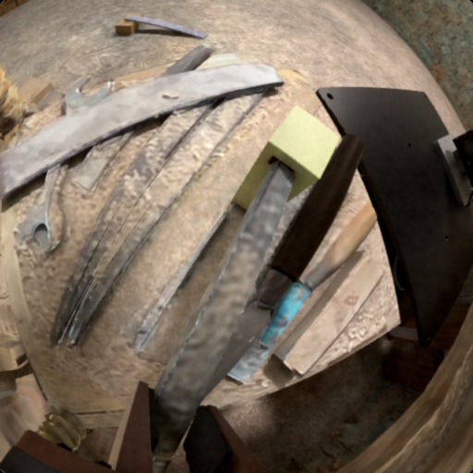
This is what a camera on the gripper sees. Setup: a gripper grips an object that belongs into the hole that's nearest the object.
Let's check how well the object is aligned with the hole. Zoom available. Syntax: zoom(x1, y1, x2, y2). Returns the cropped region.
zoom(230, 140, 330, 240)
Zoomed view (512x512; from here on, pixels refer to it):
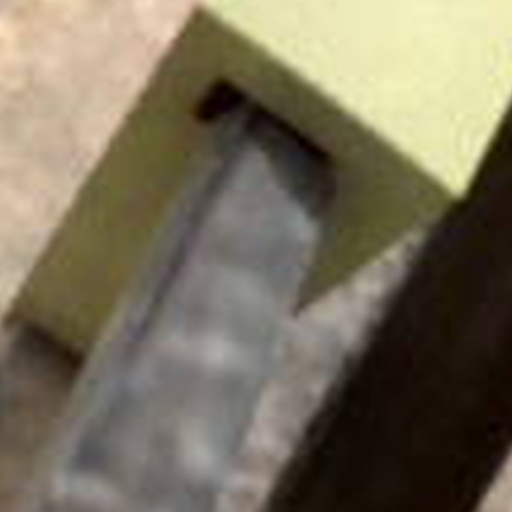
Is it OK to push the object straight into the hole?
No. Swing the object's rear end 7° left and 3° away from the camera, pivoting on its leading end. Twist it 15° counterclockwise, as seen from its rear end. Move the object 0.16 cm left. Then slide it straight in.
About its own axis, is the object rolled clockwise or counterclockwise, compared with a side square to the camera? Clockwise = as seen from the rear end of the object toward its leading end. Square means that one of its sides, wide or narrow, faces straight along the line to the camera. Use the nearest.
Clockwise
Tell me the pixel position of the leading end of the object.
(275, 148)
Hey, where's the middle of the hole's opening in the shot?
(265, 138)
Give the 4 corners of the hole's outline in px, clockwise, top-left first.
(221, 76), (340, 163), (305, 196), (192, 115)
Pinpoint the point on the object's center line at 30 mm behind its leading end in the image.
(178, 373)
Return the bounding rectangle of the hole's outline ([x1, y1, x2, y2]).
[192, 76, 340, 196]
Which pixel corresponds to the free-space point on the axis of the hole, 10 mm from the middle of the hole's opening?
(223, 202)
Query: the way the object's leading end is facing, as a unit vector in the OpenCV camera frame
[0.41, -0.86, 0.31]
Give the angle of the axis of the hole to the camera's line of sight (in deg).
54°
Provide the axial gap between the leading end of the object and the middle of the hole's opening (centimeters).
0.06 cm
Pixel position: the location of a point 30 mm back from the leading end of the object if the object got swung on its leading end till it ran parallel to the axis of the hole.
(140, 359)
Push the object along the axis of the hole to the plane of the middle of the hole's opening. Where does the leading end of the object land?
(278, 144)
